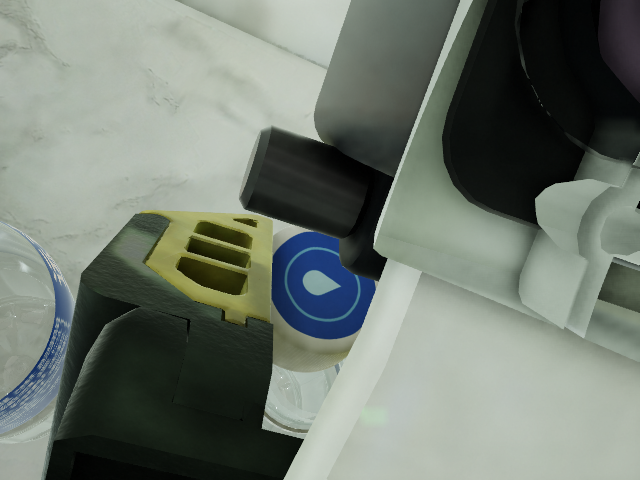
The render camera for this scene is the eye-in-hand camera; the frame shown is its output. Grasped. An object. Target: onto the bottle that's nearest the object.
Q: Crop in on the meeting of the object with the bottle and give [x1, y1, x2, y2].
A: [140, 160, 450, 470]
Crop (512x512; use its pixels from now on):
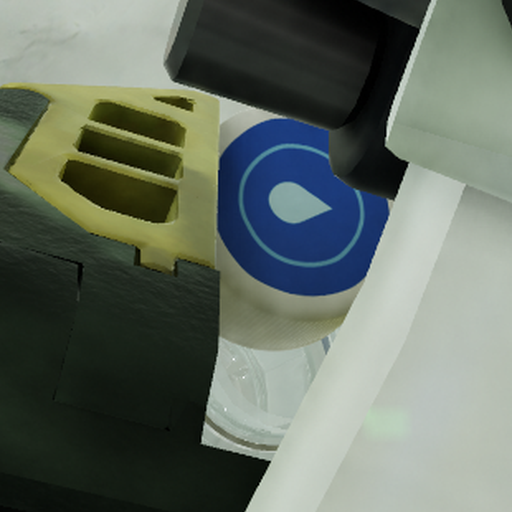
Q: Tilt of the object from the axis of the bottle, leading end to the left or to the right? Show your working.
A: Leading end at [265, 243]
10 mm back along its center line: [288, 218]
If it were straight, that would be at [282, 226]
The difference has a component of 6.5 px to the right
At about 7.33 px/mm, that's 6.5 / 7.33 = 0.9 mm
Its back end leans asin(0.9 / 10) = 5° that way, so its leading end points to the left
Final answer: left
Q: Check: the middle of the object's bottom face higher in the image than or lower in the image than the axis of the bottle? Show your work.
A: Leading end at [265, 243], bottle at [297, 335]
Gap along the axis ≈ 3.6 mm
Pushed straight on, it lands at [260, 248]
Its miss has a component of 85.2 px toward the top of the picture
Scale that way ≈ 6.96 px/mm
Offset = 85.2 / 6.96 = 12.2 mm
Final answer: higher
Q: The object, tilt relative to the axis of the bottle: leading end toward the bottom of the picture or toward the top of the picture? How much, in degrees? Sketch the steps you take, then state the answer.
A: Leading end at [265, 243]
10 mm back along its center line: [288, 218]
If it were straight, that would be at [282, 226]
The difference has a component of 9.2 px toward the top of the picture
At about 7.34 px/mm, that's 9.2 / 7.34 = 1.3 mm
Its back end leans asin(1.3 / 10) = 7° that way, so its leading end points toward the bottom of the picture
Final answer: 7° down
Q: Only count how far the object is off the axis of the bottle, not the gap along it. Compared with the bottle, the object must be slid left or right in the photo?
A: Right
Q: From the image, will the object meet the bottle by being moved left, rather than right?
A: No
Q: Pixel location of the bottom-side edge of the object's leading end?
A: [268, 351]
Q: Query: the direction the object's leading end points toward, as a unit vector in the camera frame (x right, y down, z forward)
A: [-0.34, 0.42, 0.84]
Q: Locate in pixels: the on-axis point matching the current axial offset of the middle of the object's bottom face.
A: [303, 332]
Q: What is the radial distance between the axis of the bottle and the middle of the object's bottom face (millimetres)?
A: 13.4
